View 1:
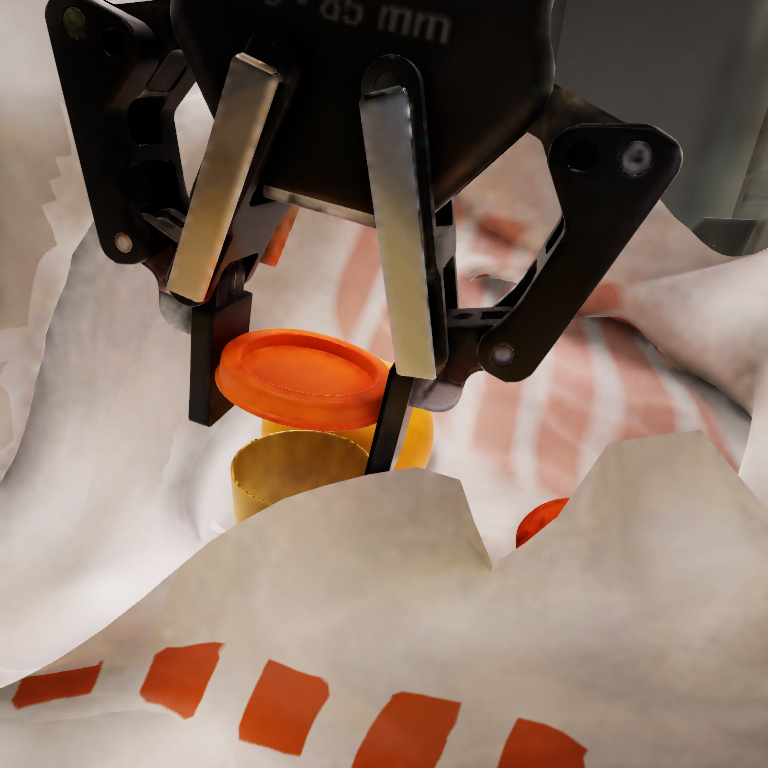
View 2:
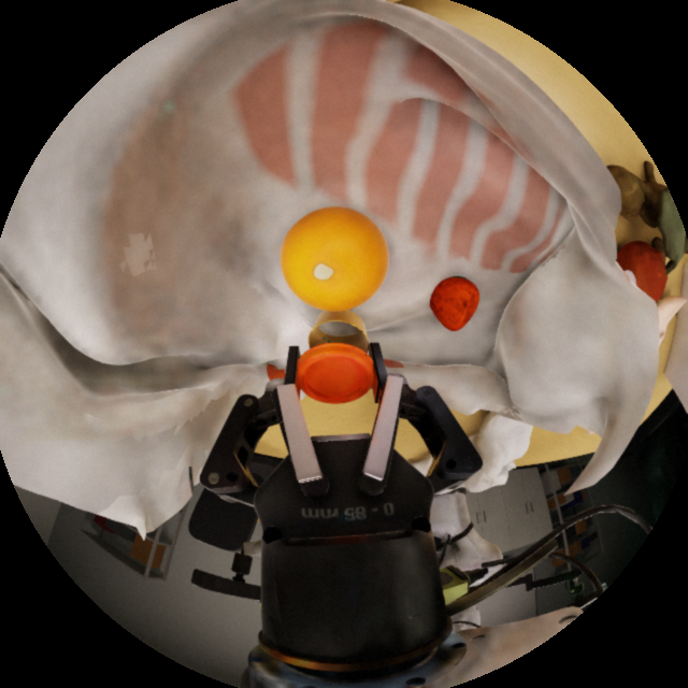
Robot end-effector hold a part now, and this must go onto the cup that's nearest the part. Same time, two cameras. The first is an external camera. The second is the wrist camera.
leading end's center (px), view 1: (306, 385)
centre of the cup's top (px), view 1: (304, 464)
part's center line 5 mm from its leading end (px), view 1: (309, 369)
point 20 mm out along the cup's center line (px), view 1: (304, 408)
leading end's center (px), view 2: (335, 372)
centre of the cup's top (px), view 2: (338, 345)
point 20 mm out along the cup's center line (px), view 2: (335, 363)
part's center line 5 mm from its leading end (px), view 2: (335, 377)
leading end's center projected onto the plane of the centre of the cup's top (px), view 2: (339, 345)
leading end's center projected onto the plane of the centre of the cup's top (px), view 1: (305, 465)
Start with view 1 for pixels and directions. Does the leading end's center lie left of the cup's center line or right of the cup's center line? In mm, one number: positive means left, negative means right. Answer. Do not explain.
0
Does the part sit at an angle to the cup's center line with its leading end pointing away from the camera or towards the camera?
away
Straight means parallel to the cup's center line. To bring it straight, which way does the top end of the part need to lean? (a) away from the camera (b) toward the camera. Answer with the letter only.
a
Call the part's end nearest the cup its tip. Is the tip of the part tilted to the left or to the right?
The tip is tilted to the left.
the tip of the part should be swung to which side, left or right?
right
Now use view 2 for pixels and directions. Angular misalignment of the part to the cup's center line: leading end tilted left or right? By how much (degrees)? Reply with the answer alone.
left, 7 deg
